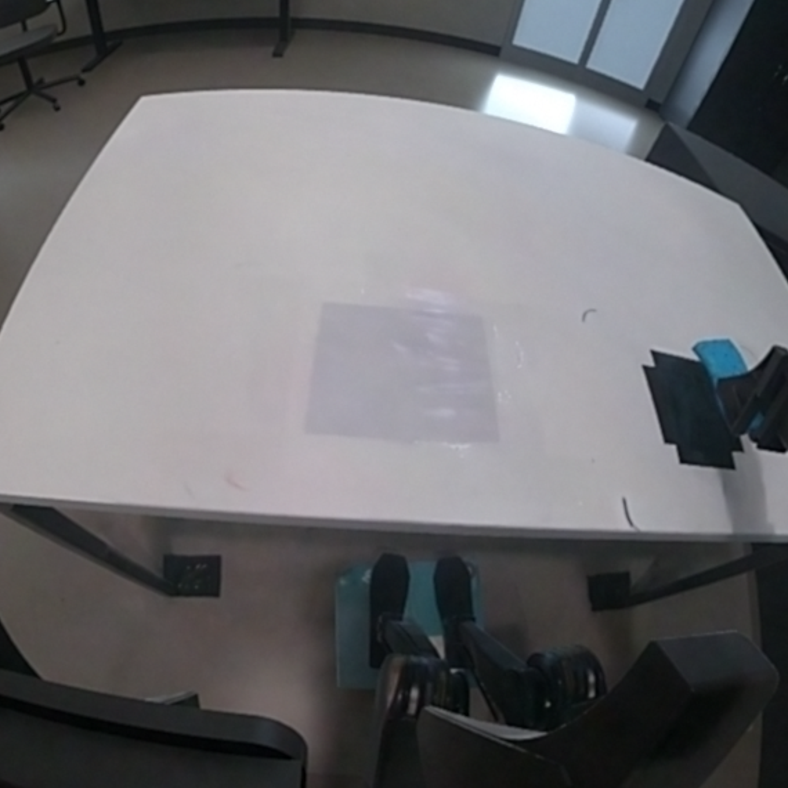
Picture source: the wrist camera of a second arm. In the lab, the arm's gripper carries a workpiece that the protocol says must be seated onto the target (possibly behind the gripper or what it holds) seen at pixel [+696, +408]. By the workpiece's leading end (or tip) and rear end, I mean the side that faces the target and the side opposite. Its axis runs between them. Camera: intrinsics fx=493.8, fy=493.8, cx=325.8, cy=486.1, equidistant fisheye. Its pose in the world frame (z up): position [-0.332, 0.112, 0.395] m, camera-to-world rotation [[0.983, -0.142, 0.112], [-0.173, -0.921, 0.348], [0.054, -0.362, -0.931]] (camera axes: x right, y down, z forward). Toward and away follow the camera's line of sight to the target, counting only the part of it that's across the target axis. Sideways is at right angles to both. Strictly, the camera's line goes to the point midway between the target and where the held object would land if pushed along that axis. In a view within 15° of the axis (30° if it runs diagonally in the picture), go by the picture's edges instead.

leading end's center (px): [728, 389]
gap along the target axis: 60.5 mm
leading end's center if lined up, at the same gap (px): [727, 383]
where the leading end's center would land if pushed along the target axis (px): [697, 414]
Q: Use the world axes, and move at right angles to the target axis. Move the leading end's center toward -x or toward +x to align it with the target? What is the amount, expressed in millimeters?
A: Hard to tell from this view: probably between 2.0 mm +x and 14.0 mm +x. A closer look or another angle would help.
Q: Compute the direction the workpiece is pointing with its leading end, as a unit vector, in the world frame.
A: [-0.01, 0.00, -1.00]
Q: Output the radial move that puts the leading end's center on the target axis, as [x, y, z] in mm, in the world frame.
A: [3.7, 7.7, 0.0]
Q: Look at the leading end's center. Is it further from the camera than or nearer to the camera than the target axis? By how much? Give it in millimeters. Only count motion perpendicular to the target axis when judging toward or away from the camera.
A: Can't tell exactly from this view: somewhere between 11.0 mm nearer and 2.0 mm further. I'd look again from closer, or from another side.
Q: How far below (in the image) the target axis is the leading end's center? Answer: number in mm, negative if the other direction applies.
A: 6.1
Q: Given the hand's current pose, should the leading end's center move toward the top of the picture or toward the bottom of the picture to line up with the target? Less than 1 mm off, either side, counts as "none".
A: up
